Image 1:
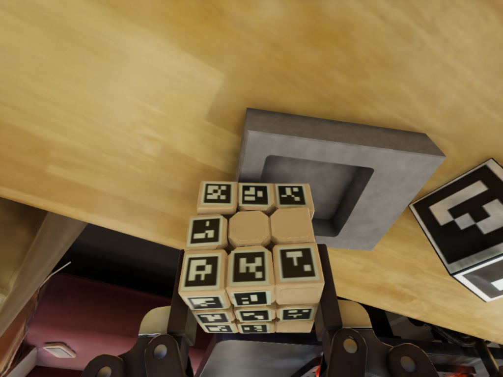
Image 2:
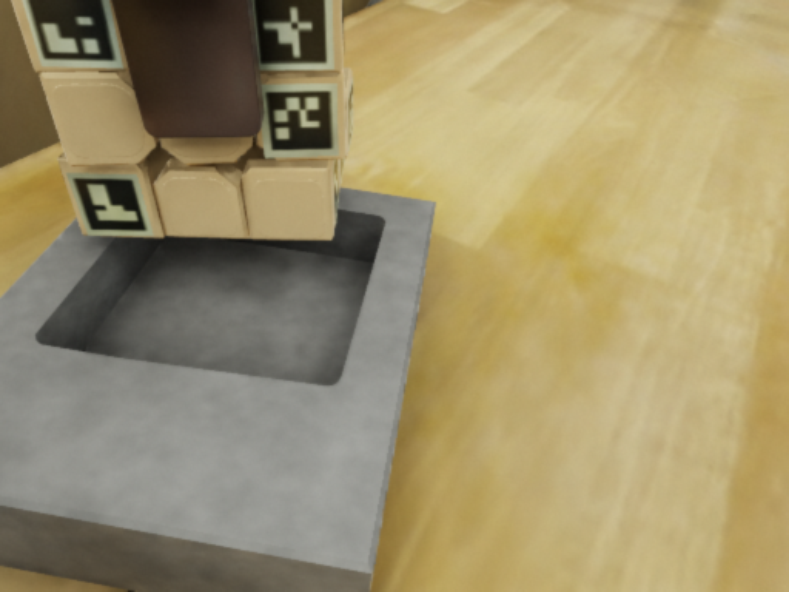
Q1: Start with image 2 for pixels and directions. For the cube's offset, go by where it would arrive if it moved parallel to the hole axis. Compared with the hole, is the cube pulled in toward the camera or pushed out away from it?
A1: Pushed out

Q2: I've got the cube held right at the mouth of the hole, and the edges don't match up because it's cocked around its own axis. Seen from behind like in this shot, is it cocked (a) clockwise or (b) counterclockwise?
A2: b

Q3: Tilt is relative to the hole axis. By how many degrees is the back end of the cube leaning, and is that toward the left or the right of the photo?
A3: 4°, toward the left.

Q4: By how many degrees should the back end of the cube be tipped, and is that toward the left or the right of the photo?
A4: 4°, toward the right.

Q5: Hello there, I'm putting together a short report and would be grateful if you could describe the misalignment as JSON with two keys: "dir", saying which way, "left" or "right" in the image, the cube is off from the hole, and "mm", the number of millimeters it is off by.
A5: {"dir": "right", "mm": 1.8}

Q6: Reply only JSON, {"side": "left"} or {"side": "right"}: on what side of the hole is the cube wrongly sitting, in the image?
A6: {"side": "right"}

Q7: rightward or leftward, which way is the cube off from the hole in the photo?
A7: rightward
